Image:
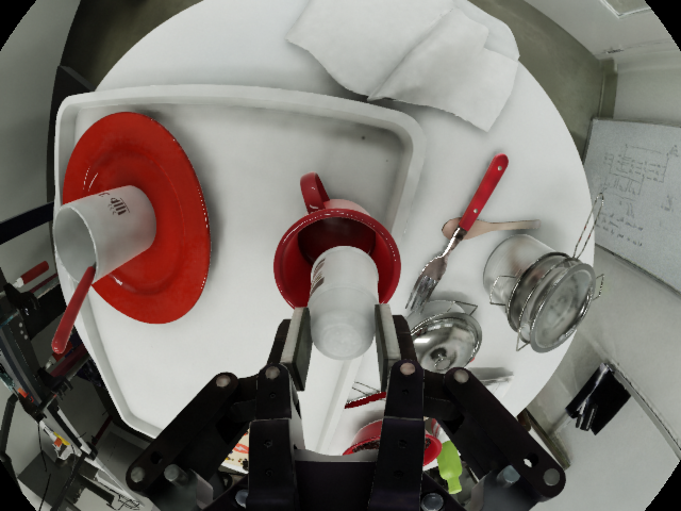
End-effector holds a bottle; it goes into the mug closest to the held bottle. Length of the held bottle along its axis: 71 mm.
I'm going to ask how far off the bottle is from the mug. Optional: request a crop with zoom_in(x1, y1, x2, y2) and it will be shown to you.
zoom_in(250, 160, 460, 370)
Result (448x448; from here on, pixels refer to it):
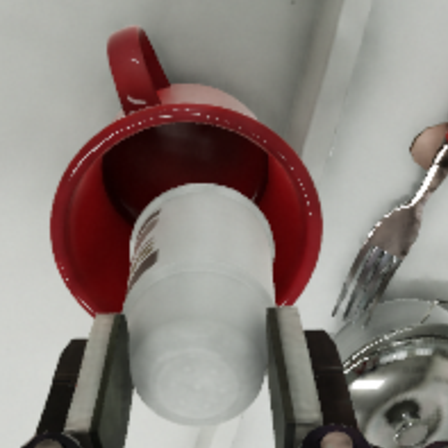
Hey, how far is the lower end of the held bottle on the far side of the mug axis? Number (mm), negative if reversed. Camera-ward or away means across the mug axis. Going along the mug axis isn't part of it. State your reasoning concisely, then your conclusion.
Leading end at (202, 250), mug at (187, 242)
Gap along the axis ≈ 6.6 mm
Pushed straight in, it lands at (202, 241)
Its miss has a component of 0.6 px nearer to the camera
Scale that way ≈ 2.74 px/mm
Offset = 0.6 / 2.74 = 0.2 mm
So: -0.2
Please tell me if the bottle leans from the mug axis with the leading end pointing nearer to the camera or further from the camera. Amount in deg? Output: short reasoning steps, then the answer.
Leading end at (202, 250)
50 mm back along its center line: (199, 335)
If it were straight, that would be at (202, 340)
The difference has a component of 5.1 px nearer to the camera
At about 3.35 px/mm, that's 5.1 / 3.35 = 1.5 mm
Its back end leans asin(1.5 / 50) = 2° that way, so its leading end points further from the camera
So: Further, 2°
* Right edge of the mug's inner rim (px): (309, 243)
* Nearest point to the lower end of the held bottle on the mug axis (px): (186, 251)
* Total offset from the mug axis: 4.9 mm
